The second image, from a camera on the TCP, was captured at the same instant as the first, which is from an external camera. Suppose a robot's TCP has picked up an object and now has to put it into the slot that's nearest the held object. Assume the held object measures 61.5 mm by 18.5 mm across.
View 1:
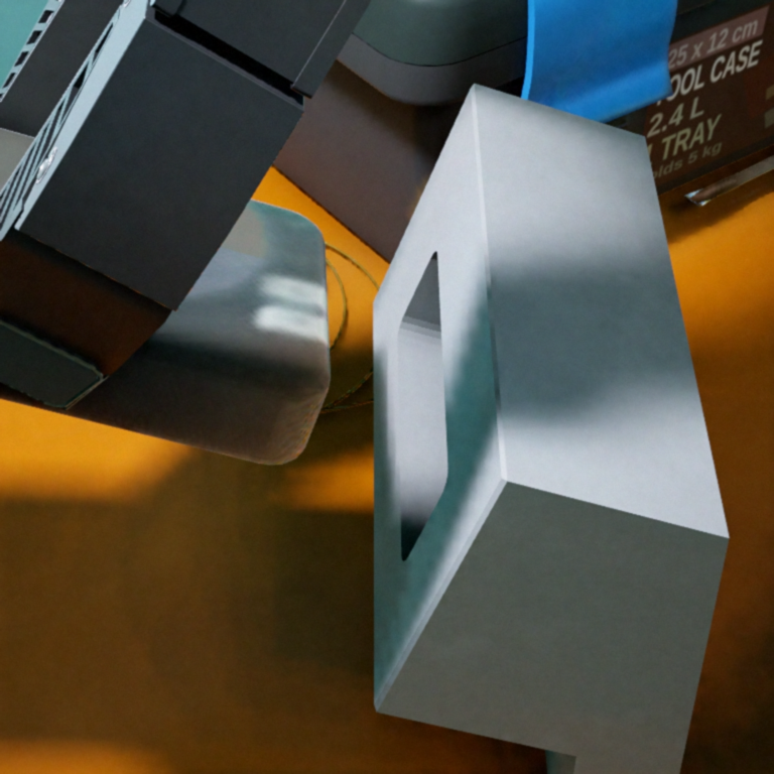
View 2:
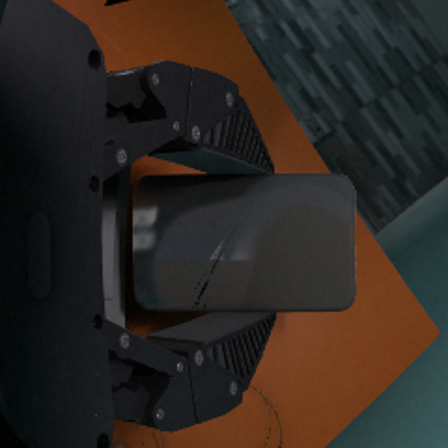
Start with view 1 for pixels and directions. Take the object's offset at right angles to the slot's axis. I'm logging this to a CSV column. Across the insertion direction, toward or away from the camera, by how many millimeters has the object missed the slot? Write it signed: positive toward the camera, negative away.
-2
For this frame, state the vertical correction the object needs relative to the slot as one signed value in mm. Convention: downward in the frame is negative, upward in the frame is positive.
-5 mm
